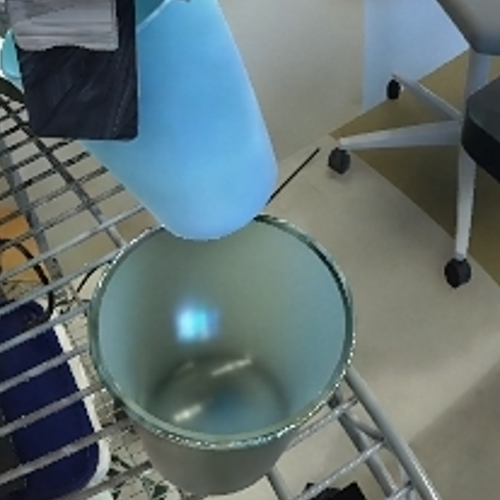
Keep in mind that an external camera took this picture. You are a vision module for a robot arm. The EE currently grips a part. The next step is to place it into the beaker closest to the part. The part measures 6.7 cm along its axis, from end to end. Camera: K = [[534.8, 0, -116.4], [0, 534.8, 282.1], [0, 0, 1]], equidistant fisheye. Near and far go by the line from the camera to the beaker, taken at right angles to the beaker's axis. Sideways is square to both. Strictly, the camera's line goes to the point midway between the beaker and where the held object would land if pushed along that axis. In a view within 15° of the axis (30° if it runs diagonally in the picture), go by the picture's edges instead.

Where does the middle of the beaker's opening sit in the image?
(222, 309)
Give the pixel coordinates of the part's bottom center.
(215, 185)
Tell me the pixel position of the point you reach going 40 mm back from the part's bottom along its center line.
(154, 80)
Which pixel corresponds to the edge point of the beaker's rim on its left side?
(92, 308)
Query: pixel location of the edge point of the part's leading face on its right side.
(278, 167)
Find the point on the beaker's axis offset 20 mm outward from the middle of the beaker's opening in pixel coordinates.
(222, 258)
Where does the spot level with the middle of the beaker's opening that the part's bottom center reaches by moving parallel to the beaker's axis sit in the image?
(217, 211)
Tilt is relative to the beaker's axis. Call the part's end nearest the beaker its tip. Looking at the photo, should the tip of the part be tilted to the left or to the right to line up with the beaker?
To the left.
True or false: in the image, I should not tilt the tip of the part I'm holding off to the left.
False
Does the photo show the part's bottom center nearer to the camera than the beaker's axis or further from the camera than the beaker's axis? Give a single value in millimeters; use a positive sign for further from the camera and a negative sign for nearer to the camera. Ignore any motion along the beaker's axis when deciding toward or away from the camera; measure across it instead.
35.7
